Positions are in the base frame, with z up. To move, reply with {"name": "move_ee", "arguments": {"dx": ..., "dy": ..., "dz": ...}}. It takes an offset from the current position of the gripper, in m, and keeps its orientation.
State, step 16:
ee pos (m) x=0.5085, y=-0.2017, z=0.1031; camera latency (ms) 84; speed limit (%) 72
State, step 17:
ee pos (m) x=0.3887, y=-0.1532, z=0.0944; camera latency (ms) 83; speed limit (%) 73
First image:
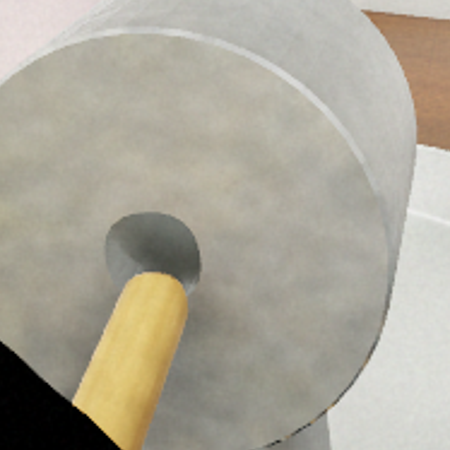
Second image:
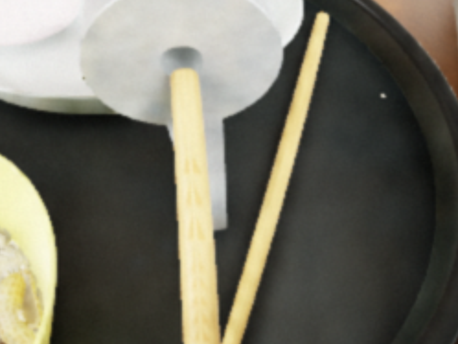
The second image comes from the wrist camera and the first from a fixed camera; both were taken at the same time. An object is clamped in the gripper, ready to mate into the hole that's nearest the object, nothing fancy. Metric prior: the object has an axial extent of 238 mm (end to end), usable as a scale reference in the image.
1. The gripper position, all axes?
x=0.3887, y=-0.1532, z=0.0944
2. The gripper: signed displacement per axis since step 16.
x=-0.1198, y=0.0485, z=-0.0087
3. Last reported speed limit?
73%
